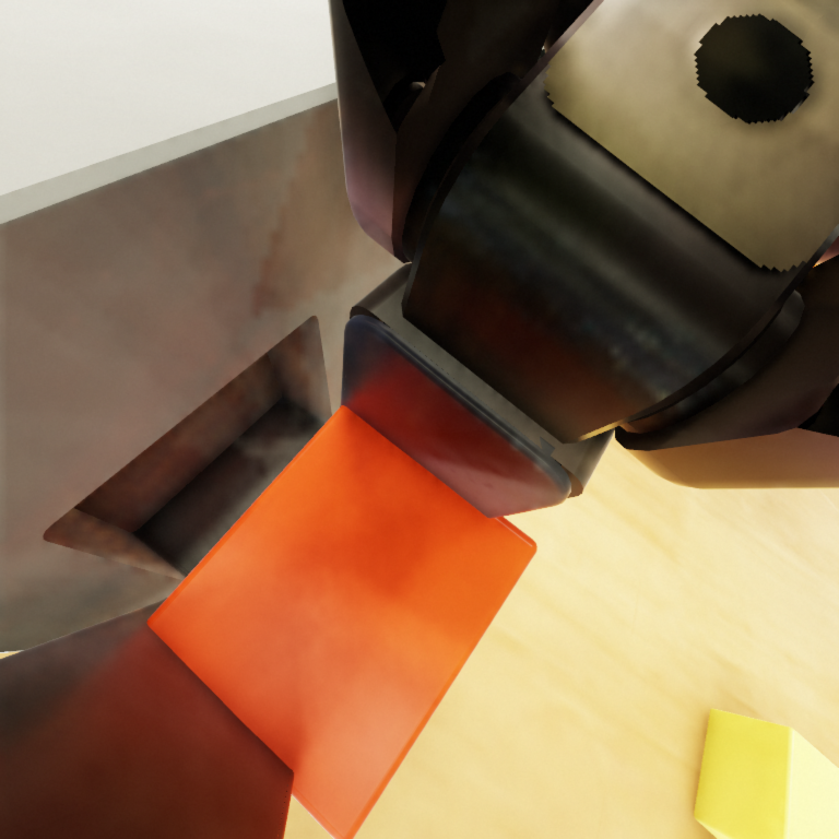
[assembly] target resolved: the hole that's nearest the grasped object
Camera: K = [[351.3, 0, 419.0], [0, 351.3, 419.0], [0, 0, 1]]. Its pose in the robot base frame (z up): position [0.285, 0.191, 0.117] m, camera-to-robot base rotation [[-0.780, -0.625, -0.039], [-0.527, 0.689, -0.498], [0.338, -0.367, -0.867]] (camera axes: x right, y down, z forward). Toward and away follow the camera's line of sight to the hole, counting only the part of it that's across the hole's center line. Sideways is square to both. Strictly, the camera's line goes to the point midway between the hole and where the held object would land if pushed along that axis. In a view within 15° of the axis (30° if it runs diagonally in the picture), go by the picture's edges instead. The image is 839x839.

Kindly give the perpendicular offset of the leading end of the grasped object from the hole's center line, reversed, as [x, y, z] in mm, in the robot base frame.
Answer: [0.8, -0.9, 3.8]
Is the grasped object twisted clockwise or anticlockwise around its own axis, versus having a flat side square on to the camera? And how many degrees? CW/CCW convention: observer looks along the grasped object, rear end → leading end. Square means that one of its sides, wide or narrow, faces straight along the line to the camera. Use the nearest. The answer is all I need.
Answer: anticlockwise, 9 degrees
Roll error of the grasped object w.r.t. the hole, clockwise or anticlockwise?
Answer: anticlockwise
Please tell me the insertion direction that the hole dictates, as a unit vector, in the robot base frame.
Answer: [0.98, 0.00, -0.21]
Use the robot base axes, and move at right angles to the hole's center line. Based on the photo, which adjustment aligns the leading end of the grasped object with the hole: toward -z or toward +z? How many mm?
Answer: +z, 3.8 mm
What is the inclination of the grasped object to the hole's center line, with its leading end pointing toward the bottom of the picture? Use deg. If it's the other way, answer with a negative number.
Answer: -5
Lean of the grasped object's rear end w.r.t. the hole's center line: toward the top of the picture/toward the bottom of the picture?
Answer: down
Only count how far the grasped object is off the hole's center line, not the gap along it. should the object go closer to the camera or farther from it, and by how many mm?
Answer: closer to the camera, 3.7 mm
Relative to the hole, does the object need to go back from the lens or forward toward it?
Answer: Forward toward the lens, 3.7 mm.
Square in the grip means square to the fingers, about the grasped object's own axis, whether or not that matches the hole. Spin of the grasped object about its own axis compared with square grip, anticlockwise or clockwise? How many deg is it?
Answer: anticlockwise, 9 degrees
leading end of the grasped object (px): [298, 509]
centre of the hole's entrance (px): [250, 462]
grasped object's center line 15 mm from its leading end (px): [372, 574]
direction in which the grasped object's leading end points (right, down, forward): [-0.79, -0.59, 0.17]
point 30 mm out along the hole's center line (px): [417, 581]
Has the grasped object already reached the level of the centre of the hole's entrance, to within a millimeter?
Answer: no
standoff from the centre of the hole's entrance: 9.3 mm
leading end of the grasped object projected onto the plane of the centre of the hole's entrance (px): [252, 475]
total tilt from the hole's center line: 5 degrees
